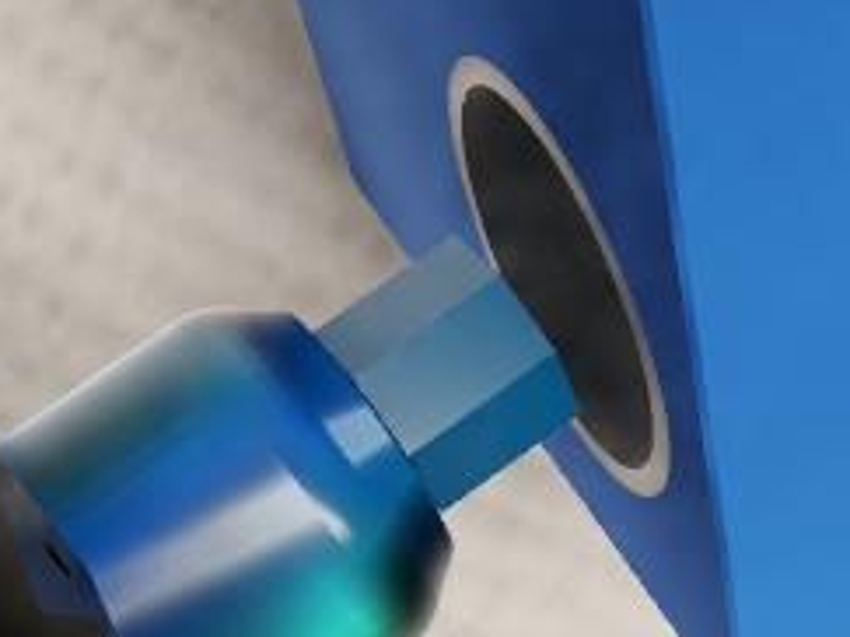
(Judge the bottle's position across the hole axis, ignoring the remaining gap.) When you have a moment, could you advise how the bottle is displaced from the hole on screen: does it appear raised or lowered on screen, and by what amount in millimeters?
Lowered, 3.0 mm
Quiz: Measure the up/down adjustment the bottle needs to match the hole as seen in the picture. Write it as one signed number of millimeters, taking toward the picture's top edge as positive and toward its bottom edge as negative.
+3.0 mm
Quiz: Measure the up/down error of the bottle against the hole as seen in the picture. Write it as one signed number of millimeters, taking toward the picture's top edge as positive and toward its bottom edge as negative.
-3.0 mm
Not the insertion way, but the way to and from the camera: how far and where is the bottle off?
3.6 mm too close to the camera
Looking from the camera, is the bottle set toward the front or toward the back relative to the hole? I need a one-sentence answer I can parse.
It is set toward the front.
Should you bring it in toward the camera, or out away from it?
Out away from it
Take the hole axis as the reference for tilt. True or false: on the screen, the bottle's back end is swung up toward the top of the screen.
False
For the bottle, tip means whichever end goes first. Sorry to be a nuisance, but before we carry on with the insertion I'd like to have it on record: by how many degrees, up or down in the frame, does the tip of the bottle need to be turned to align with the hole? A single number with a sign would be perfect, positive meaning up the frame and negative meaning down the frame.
-11°
